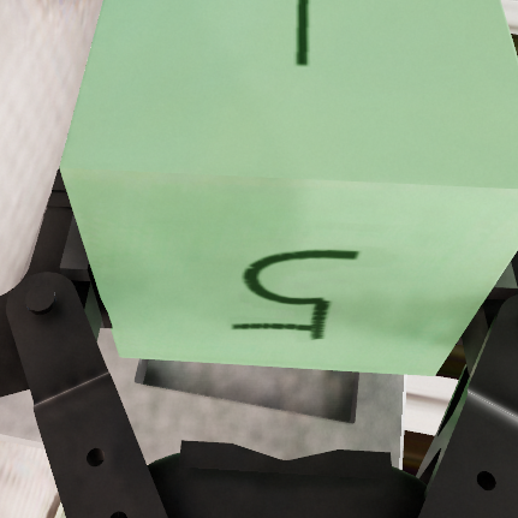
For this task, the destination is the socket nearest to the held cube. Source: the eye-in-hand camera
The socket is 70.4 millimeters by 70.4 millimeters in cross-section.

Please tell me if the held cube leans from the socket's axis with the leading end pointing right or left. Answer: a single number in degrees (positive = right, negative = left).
-2
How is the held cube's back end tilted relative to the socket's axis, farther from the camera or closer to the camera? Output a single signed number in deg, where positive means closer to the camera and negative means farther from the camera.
-8
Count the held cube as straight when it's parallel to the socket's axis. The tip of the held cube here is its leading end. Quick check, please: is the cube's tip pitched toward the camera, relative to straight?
Yes
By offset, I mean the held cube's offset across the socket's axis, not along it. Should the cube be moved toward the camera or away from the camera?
away from the camera
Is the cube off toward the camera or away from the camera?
toward the camera
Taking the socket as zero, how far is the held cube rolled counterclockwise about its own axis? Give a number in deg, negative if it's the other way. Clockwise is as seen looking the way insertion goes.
7
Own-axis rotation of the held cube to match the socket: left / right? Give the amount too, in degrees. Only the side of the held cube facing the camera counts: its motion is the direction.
7 deg left
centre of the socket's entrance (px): [259, 296]
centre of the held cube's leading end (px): [277, 233]
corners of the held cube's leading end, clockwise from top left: [156, 123], [403, 134], [435, 377], [118, 358]
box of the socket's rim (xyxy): [133, 191, 372, 424]
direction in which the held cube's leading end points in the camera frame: [0.01, 0.61, 0.79]
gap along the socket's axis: 66 mm
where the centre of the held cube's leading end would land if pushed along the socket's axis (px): [272, 316]
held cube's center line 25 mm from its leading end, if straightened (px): [279, 185]
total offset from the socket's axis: 8 mm
